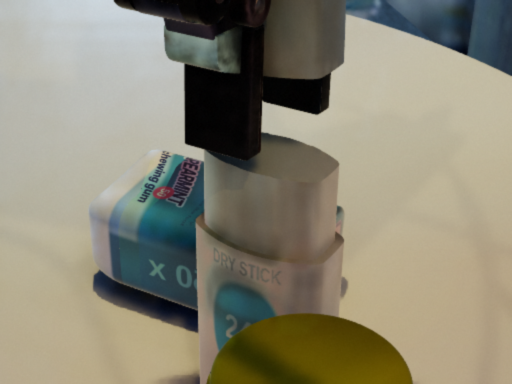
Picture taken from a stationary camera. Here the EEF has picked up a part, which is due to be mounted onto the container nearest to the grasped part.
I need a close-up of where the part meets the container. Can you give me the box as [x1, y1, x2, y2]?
[130, 0, 390, 260]
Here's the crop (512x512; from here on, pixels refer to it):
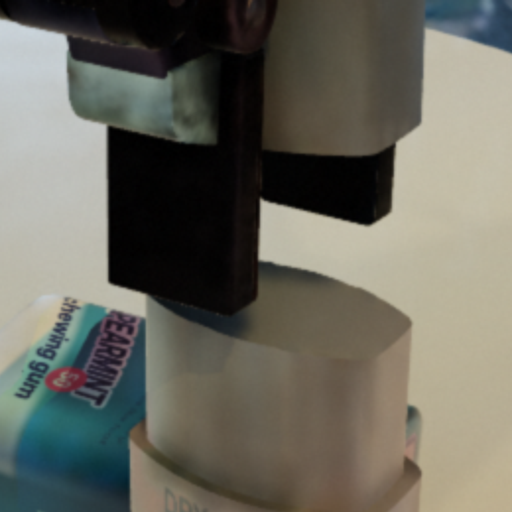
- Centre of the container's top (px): [276, 304]
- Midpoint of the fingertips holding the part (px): [257, 255]
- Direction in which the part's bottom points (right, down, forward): [0.00, 0.87, 0.49]
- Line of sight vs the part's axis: 70°
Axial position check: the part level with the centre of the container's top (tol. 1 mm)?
No
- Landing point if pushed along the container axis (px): [260, 269]
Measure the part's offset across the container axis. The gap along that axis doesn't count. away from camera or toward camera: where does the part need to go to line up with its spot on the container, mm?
toward camera, 11.3 mm
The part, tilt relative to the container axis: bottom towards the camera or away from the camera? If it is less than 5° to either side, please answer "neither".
neither
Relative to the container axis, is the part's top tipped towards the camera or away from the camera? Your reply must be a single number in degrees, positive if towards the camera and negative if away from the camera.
-1
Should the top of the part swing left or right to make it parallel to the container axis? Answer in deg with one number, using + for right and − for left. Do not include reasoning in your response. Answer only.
1
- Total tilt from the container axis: 1°
